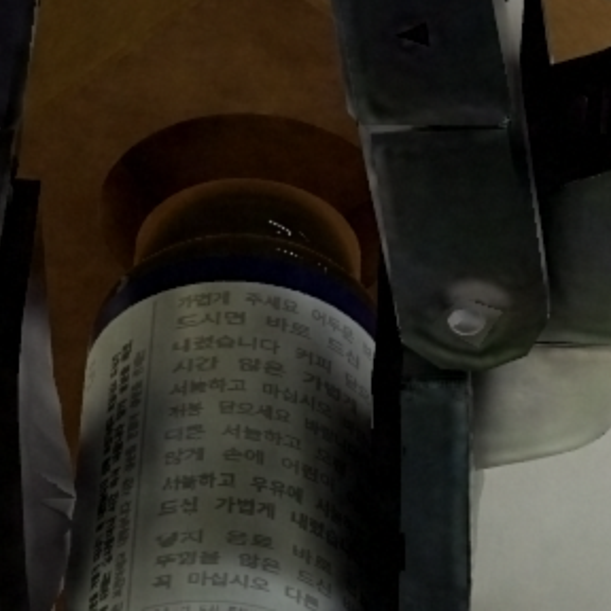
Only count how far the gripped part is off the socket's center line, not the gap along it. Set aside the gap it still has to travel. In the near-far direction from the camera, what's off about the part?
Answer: It's too near the camera.
